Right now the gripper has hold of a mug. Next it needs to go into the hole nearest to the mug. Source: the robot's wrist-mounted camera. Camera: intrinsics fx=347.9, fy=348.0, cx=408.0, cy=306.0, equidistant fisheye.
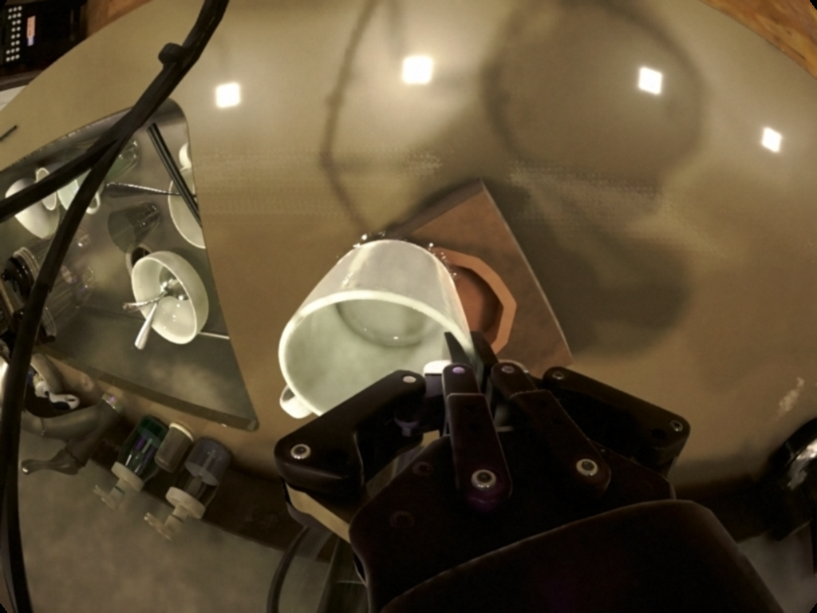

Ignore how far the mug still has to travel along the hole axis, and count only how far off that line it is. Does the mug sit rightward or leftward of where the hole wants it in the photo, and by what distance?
Leftward, 30.7 mm
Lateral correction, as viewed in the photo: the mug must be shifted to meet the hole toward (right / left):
Right
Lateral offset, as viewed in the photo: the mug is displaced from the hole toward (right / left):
Left
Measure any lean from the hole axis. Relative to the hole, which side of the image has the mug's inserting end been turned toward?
Left
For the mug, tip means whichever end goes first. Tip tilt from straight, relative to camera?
1.7° toward the camera.
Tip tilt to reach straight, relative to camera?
1.7° away from the camera.
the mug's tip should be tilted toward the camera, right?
no
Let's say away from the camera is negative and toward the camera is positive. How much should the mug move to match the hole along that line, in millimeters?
-15.2 mm
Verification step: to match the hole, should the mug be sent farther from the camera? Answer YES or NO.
YES
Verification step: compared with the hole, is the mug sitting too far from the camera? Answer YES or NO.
NO
